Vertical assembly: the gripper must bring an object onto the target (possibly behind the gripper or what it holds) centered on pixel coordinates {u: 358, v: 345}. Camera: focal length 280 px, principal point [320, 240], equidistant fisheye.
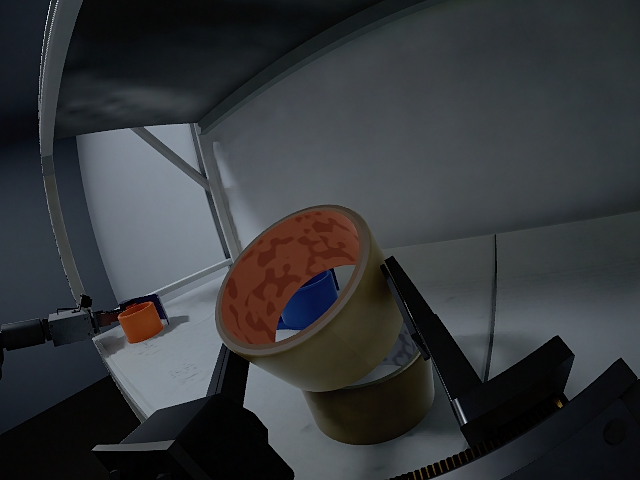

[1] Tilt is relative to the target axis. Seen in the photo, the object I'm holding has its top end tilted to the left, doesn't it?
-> Yes
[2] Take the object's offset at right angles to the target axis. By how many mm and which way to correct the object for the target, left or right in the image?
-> 11.4 mm right
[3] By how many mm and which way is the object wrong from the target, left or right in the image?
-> 11.4 mm left
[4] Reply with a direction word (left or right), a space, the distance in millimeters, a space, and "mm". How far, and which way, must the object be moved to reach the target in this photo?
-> right 11.4 mm
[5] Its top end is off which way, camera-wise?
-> Toward the camera.
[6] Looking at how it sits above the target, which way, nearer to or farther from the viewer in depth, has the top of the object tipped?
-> Toward the viewer
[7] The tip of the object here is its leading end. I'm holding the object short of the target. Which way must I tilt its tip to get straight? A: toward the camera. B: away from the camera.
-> A
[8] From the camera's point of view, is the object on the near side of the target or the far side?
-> The near side.
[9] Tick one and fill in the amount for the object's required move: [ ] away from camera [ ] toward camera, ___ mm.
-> Away from camera, 3.9 mm
